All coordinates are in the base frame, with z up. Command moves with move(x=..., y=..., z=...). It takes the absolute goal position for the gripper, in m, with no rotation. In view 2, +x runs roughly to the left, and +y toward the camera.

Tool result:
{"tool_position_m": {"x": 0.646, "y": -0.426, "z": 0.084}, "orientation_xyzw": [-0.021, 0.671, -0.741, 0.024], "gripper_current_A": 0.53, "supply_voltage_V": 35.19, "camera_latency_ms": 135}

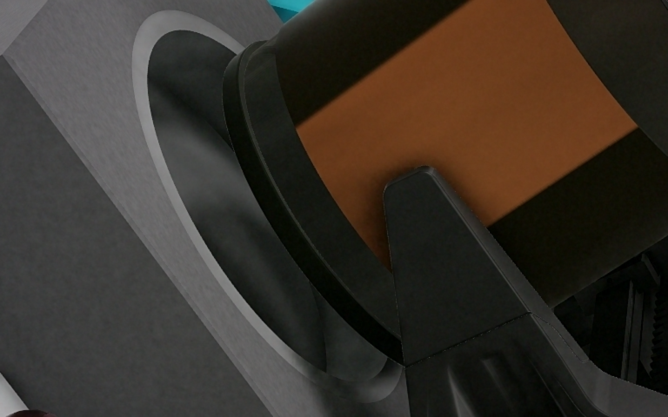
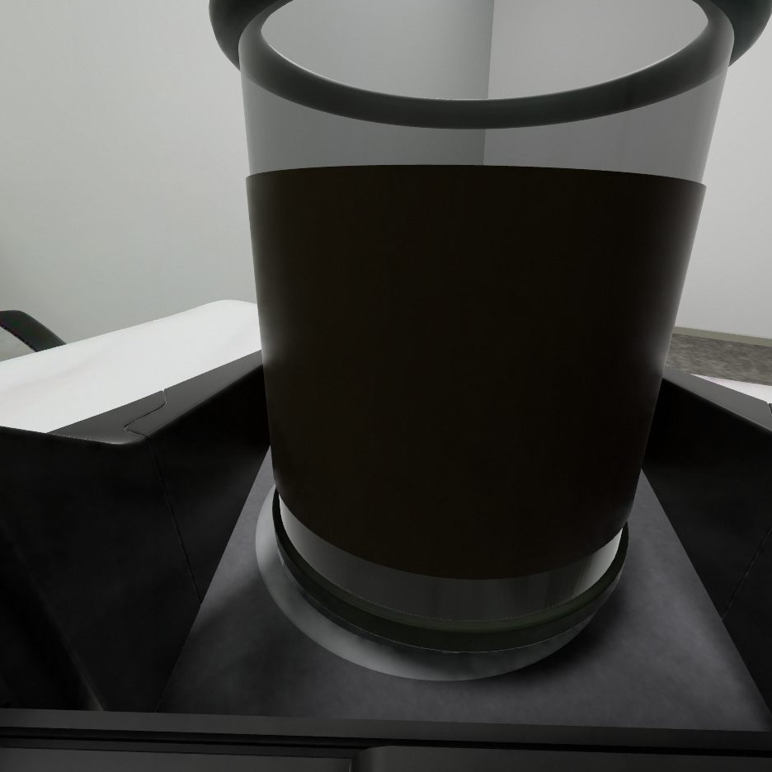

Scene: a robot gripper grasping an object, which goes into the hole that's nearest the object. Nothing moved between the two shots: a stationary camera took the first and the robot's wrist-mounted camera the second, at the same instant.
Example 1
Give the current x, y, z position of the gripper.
{"x": 0.646, "y": -0.426, "z": 0.084}

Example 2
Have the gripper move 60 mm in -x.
move(x=0.586, y=-0.426, z=0.084)

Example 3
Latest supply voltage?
35.19 V
